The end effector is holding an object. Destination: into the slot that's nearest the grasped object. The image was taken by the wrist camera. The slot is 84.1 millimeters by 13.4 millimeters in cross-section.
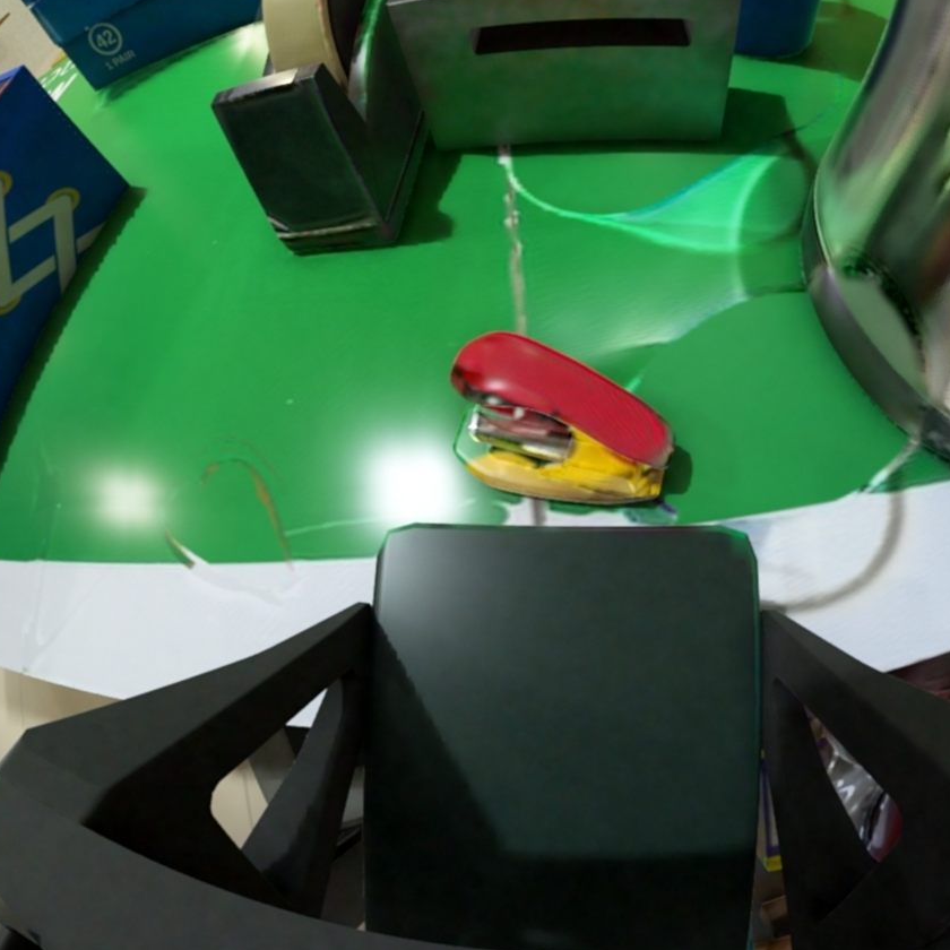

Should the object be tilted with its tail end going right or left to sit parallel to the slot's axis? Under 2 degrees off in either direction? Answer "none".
none

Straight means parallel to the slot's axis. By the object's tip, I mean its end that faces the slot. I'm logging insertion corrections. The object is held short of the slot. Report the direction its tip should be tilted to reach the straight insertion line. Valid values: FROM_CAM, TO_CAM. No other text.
TO_CAM

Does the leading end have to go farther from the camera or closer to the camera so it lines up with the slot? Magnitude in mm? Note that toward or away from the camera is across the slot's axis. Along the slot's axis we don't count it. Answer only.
0 mm

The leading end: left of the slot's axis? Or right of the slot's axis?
left

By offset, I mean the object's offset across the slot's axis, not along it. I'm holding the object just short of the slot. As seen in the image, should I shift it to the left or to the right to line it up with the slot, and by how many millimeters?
To the right, 3 mm

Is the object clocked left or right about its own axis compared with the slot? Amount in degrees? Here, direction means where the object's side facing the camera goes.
3 degrees right
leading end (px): [566, 528]
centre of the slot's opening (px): [580, 33]
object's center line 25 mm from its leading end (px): [564, 648]
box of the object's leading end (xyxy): [392, 518, 742, 530]
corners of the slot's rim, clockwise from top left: [467, 28], [693, 19], [691, 47], [473, 55]
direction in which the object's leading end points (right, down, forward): [0.03, -0.92, 0.39]
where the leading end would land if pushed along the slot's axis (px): [573, 33]
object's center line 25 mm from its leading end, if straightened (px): [563, 647]
